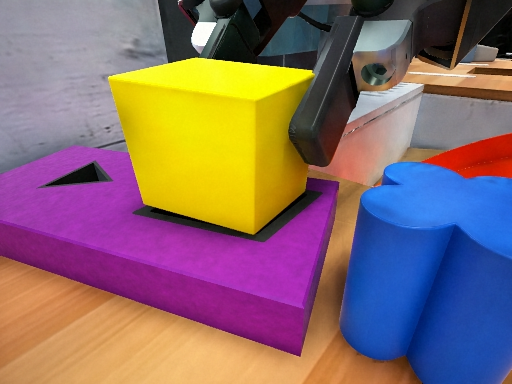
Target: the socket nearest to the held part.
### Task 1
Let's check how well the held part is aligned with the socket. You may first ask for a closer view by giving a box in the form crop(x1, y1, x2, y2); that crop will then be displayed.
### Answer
crop(70, 50, 340, 320)
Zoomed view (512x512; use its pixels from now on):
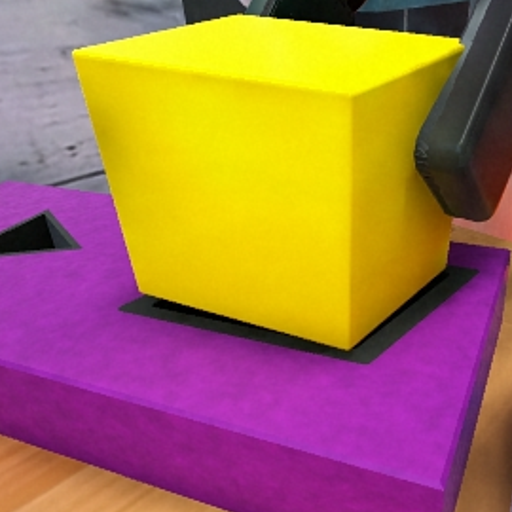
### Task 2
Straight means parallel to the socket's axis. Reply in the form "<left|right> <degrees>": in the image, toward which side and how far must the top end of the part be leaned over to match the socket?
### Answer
left 2
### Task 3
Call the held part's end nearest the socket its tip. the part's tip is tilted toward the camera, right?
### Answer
no
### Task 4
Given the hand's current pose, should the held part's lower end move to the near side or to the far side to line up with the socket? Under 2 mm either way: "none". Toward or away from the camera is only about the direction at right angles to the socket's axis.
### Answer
far side
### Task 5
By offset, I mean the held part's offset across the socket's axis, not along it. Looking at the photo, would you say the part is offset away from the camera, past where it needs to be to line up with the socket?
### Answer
No
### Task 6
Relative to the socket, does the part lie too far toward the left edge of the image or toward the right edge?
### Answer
It lies too far toward the left edge.
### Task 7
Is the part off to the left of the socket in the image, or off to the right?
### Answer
It's off to the left.
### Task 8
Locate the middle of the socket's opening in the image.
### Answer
(305, 289)
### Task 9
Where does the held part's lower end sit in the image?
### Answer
(298, 279)
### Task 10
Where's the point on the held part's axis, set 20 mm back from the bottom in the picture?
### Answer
(293, 179)
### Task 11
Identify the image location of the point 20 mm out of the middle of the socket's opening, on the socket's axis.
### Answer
(297, 189)
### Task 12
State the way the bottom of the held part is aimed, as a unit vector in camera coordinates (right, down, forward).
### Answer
[-0.02, 0.80, 0.60]
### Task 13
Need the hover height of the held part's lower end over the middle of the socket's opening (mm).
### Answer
4.2
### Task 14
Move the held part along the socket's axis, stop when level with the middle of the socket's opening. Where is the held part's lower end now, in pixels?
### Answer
(299, 299)
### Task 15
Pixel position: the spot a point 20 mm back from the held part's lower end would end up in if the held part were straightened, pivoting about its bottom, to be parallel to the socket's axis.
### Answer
(288, 173)
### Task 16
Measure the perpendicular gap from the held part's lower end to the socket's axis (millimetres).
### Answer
3.8
